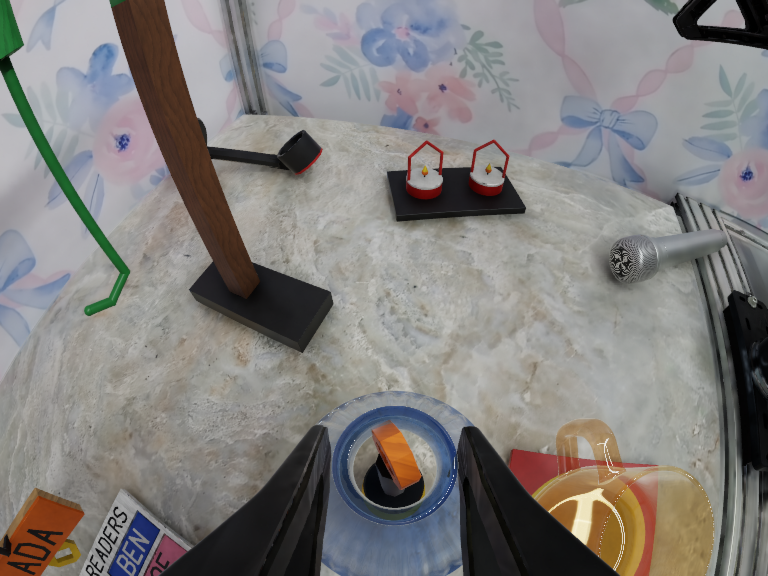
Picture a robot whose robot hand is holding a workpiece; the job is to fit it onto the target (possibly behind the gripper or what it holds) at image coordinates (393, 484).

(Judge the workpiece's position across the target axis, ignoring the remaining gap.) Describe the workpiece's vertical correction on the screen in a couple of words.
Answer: Move it up
